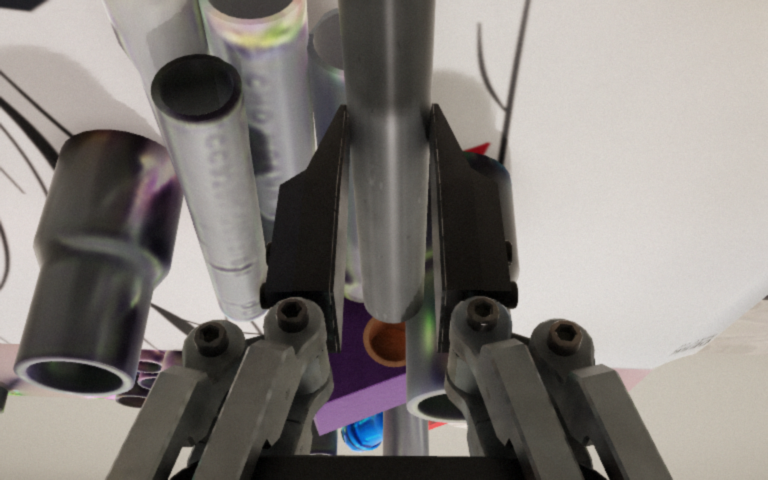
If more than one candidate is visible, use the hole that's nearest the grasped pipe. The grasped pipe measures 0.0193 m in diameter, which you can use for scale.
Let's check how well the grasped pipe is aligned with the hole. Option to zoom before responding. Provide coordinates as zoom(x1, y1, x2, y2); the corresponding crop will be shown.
zoom(170, 90, 560, 480)
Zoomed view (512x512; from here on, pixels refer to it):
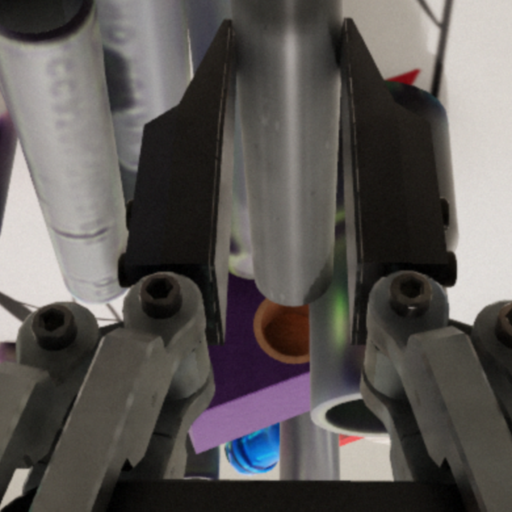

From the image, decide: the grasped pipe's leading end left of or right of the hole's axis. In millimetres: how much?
1.8 mm left

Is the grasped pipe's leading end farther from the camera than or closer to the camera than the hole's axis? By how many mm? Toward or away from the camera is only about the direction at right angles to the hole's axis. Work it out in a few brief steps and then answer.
Leading end at (293, 272), hole at (294, 325)
Gap along the axis ≈ 59.8 mm
Pushed straight in, it lands at (284, 362)
Its miss has a component of 38.0 px closer to the camera
Scale that way ≈ 3.11 px/mm
Offset = 38.0 / 3.11 = 12.2 mm
Final answer: 12.2 mm closer

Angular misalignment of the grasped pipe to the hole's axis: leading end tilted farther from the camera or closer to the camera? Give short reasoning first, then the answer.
Leading end at (293, 272)
50 mm back along its center line: (290, 139)
If it were straight, that would be at (304, 160)
The difference has a component of 19.9 px farther from the camera
At about 4.17 px/mm, that's 19.9 / 4.17 = 4.8 mm
Its tail end leans asin(4.8 / 50) = 6° that way, so its leading end points closer to the camera
Final answer: closer

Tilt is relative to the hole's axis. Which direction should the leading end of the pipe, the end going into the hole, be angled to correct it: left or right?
left

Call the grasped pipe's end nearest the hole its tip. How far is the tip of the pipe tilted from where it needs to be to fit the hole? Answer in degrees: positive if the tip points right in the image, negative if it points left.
+4°

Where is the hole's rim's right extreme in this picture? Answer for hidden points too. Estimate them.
(327, 328)

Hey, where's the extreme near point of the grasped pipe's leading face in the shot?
(289, 307)

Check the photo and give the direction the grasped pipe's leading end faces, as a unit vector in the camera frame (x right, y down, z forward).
[0.02, 0.60, 0.80]

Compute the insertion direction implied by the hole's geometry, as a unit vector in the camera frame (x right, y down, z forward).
[-0.03, 0.51, 0.86]

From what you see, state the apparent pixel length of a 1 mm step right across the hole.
3.3
